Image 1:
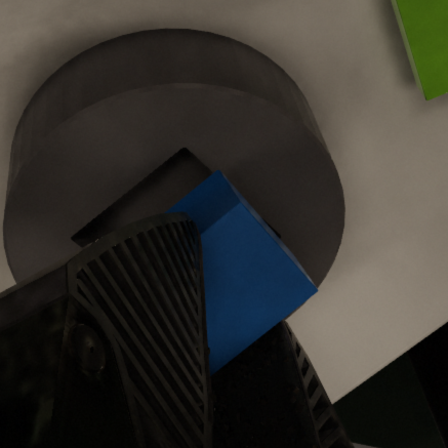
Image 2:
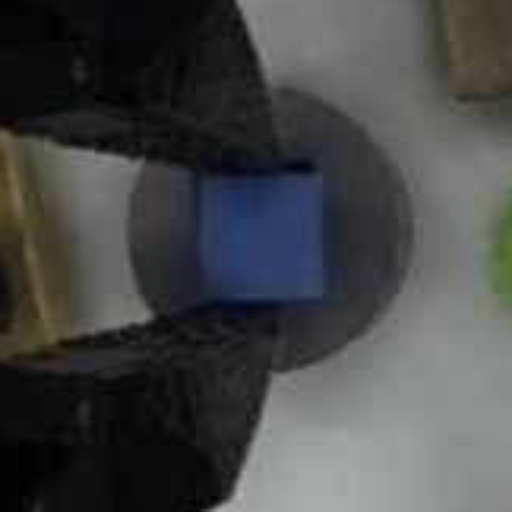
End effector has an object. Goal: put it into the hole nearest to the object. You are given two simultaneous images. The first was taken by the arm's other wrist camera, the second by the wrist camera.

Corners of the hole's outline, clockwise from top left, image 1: (69, 238), (184, 146), (282, 236), (171, 317)
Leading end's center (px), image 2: (265, 237)
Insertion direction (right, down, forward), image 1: [-0.12, -0.57, 0.81]
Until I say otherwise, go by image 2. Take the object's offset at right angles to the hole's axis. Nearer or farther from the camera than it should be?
nearer
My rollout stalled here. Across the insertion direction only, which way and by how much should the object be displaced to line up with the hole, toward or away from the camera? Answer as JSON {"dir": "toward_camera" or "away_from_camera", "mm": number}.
{"dir": "away_from_camera", "mm": 3.6}
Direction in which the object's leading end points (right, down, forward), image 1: [-0.28, -0.46, 0.84]
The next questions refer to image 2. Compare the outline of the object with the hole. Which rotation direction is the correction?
Counterclockwise
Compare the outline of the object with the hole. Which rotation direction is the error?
Clockwise
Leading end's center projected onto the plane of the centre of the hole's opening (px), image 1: (199, 233)
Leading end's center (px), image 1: (203, 256)
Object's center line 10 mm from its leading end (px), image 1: (220, 288)
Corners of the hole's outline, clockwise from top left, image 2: (192, 175), (312, 158), (326, 286), (205, 301)
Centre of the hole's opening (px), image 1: (177, 237)
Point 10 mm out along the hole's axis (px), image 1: (182, 273)
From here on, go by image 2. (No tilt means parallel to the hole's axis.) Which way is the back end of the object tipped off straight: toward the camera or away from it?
The back end is tipped toward the camera.
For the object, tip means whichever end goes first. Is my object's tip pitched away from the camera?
Yes.
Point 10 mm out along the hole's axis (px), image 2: (244, 229)
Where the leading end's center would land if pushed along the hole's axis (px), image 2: (273, 237)
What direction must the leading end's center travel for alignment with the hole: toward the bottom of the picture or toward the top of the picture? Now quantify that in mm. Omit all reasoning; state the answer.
Up, 1.5 mm
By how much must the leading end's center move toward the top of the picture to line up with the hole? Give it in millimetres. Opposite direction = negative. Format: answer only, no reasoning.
1.5
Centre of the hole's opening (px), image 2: (257, 230)
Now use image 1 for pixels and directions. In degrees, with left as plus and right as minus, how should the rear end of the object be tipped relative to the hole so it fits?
+10°
